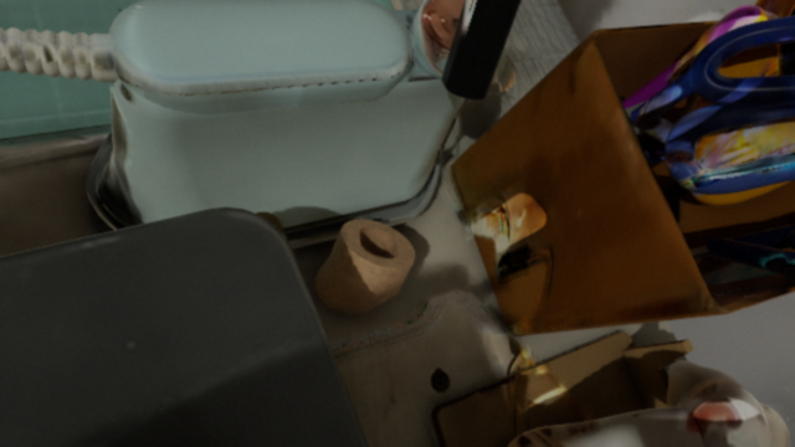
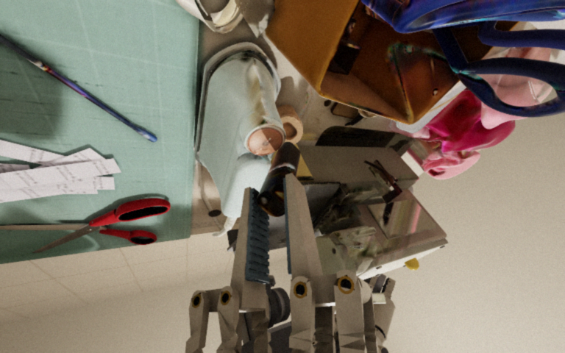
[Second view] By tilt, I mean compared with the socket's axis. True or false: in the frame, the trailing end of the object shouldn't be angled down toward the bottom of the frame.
True
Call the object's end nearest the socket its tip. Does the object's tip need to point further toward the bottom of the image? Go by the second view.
Yes
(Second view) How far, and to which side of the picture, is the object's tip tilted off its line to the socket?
4° to the right
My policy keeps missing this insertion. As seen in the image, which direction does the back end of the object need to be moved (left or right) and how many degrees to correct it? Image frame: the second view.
Right, 4 degrees
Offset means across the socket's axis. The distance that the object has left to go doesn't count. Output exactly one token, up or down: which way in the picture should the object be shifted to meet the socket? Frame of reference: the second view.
up
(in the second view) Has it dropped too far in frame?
Yes
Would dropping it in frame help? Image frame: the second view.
No
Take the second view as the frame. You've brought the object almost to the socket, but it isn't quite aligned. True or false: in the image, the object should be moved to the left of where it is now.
True
